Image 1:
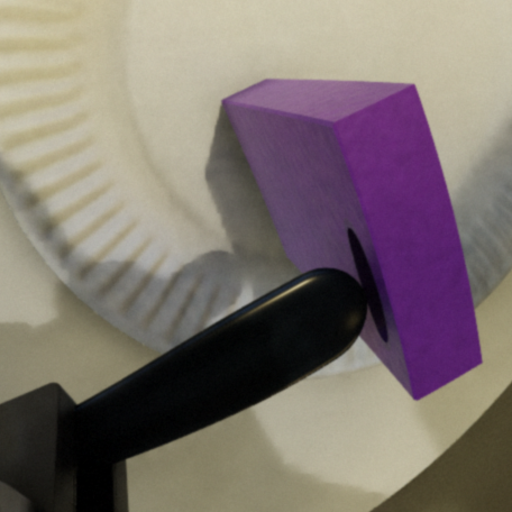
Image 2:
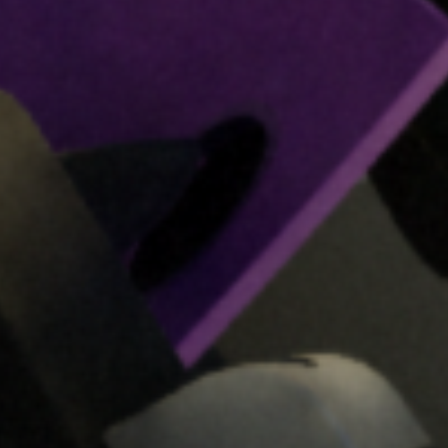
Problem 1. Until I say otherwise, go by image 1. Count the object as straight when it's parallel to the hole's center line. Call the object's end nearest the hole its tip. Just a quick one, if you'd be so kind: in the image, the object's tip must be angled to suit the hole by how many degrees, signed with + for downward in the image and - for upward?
+4.6°
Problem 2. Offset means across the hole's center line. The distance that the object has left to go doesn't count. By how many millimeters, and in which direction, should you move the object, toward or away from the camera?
1.9 mm toward the camera
